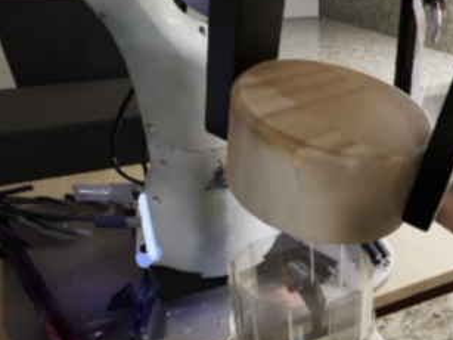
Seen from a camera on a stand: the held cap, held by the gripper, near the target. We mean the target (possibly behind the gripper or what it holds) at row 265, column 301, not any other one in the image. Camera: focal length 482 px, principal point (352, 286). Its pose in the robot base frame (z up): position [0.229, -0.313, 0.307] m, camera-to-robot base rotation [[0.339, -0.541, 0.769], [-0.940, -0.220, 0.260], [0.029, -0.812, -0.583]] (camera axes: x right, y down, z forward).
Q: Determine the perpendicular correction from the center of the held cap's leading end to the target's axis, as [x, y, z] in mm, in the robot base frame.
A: [-2.3, 5.3, 0.0]
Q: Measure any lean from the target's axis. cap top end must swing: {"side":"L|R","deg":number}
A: {"side":"L","deg":11}
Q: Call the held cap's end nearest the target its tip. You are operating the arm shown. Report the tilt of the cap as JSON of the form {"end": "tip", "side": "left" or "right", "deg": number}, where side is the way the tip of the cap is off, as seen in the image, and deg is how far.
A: {"end": "tip", "side": "left", "deg": 11}
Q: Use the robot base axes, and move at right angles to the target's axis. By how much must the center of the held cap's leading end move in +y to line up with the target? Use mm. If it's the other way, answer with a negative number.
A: 5
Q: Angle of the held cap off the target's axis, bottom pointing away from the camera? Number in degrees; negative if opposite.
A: 10
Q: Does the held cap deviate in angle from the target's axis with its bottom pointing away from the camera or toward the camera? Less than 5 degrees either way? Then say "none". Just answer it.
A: away
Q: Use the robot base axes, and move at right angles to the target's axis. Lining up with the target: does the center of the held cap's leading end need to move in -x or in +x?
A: -x
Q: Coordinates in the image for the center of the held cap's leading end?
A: (320, 184)
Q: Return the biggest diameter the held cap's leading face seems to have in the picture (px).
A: 187 px
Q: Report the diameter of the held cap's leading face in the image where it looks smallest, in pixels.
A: 103 px
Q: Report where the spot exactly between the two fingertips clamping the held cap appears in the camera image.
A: (325, 173)
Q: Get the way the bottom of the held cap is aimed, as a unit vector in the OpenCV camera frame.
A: [-0.24, 0.69, 0.68]
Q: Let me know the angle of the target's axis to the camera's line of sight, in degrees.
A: 57 degrees
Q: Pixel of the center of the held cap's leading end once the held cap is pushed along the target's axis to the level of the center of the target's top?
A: (321, 265)
